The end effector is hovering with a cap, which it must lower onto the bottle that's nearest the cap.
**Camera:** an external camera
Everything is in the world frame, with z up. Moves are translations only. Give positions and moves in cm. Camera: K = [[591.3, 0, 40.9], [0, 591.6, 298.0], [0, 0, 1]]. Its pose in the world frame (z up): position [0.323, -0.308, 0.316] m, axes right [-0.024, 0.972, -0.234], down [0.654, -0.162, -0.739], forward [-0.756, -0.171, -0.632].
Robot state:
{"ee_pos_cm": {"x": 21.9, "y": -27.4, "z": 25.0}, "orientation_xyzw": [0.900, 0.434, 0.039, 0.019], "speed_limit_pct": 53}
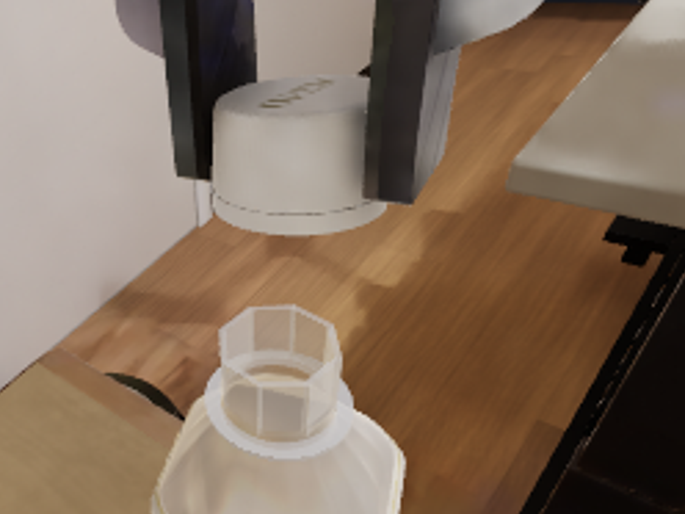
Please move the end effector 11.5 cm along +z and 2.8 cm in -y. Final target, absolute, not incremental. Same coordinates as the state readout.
{"x": 21.9, "y": -30.2, "z": 36.5}

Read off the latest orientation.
[0.900, 0.434, 0.039, 0.019]
